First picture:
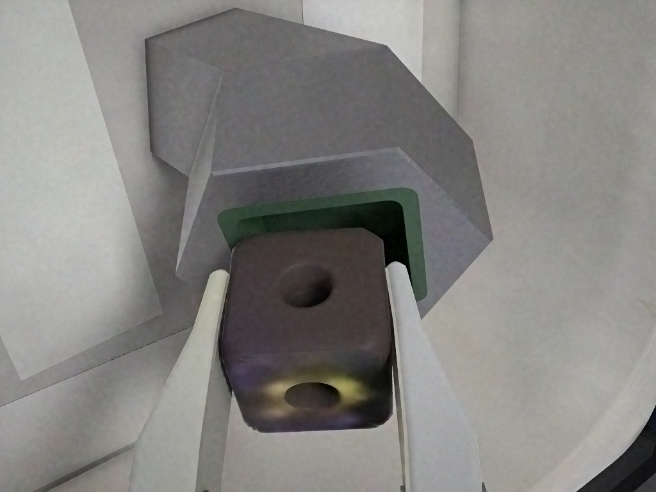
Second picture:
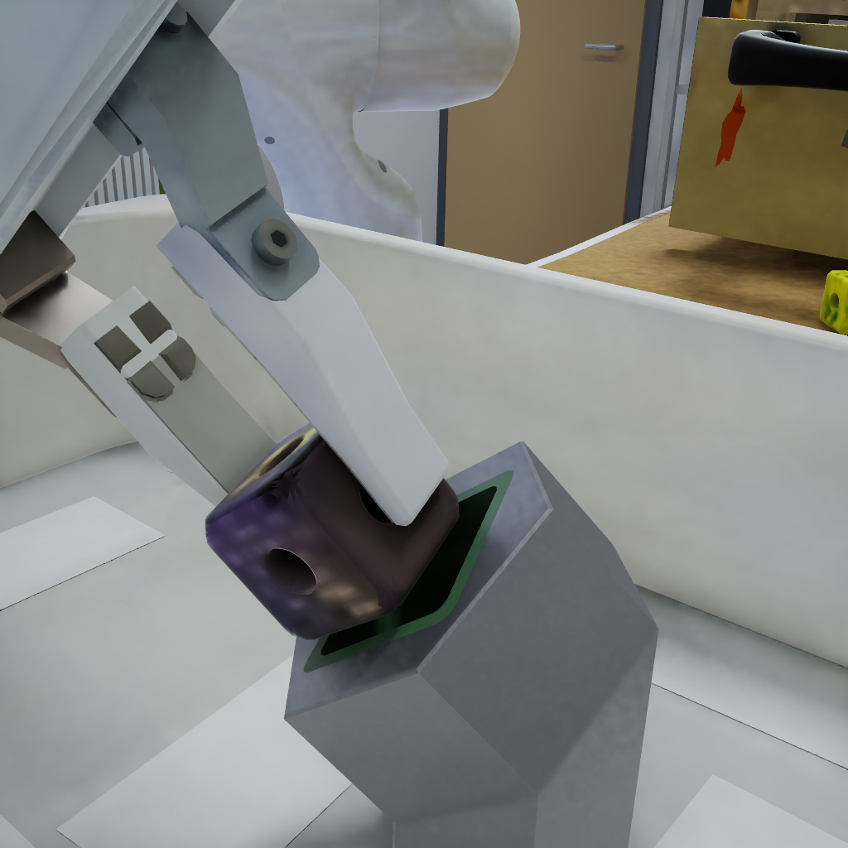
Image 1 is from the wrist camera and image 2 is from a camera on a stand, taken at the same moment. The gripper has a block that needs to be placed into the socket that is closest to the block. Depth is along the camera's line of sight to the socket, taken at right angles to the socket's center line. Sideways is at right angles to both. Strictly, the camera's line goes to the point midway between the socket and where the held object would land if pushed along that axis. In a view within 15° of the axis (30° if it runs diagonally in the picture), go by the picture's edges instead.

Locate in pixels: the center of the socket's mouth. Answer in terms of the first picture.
[330, 259]

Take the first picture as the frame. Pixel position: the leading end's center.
[313, 273]

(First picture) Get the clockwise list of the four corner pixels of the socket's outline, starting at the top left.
[233, 219], [401, 198], [413, 294], [271, 309]

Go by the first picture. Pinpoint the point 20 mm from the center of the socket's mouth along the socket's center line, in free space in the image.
[331, 330]

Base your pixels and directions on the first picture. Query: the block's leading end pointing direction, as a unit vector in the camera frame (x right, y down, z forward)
[-0.01, -0.74, 0.67]

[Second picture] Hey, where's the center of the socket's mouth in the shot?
[409, 569]

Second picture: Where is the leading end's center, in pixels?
[385, 577]

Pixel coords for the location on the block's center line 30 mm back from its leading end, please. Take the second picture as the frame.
[294, 472]

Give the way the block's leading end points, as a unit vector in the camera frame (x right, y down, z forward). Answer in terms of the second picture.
[0.62, 0.76, 0.21]

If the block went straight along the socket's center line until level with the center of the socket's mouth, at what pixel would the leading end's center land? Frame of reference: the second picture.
[391, 583]

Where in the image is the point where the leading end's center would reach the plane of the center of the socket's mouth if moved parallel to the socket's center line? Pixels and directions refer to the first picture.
[313, 267]

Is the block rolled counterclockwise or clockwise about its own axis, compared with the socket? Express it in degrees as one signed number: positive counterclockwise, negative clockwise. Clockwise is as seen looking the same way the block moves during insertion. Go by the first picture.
-5

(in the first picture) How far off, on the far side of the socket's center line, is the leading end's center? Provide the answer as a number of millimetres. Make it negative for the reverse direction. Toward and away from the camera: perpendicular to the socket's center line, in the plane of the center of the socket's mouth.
3.1

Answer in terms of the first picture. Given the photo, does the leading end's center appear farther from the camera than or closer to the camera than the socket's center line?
Farther

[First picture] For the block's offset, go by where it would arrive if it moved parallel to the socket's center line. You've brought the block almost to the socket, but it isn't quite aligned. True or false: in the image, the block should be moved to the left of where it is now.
False

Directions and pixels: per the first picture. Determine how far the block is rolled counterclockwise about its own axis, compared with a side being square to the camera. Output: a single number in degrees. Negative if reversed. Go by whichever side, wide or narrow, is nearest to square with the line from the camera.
6

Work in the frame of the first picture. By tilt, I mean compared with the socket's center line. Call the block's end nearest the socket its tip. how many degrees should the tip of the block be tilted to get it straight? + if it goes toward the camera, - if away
+4°

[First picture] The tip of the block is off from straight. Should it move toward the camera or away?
toward

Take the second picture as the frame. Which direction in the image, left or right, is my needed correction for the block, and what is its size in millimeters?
Right, 4.8 mm

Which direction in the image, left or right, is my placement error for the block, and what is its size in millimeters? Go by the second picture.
Left, 4.8 mm

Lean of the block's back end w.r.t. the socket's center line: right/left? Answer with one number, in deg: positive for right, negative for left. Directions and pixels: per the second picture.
3
